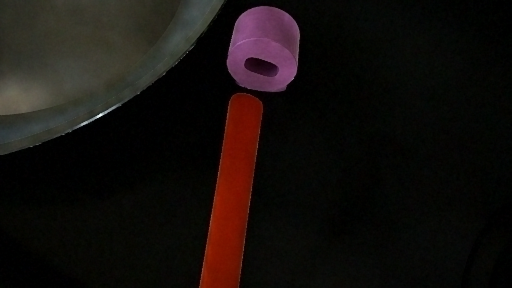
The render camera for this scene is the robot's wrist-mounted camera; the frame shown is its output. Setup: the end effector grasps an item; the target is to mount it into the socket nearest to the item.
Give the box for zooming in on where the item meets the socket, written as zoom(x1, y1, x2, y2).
zoom(180, 30, 330, 180)
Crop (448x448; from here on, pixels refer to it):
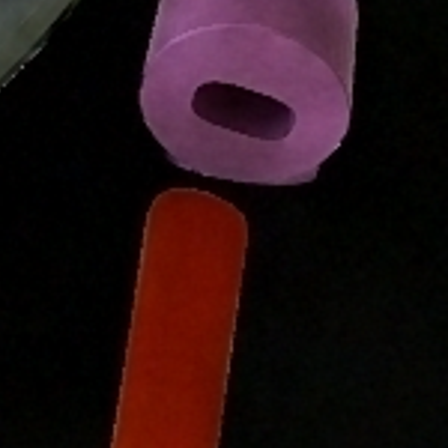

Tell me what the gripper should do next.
Shift the item 5 mm to the right and 7 mm toward the viewer. Then guide it straight in.
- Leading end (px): (201, 199)
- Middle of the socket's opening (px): (243, 111)
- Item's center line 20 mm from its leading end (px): (186, 299)
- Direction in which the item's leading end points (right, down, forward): [0.10, -0.85, 0.52]
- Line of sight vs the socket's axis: 45 degrees
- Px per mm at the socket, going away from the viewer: 4.4
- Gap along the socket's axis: 14 mm
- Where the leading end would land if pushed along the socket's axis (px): (212, 136)
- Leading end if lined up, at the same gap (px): (233, 176)
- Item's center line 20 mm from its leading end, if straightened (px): (184, 298)
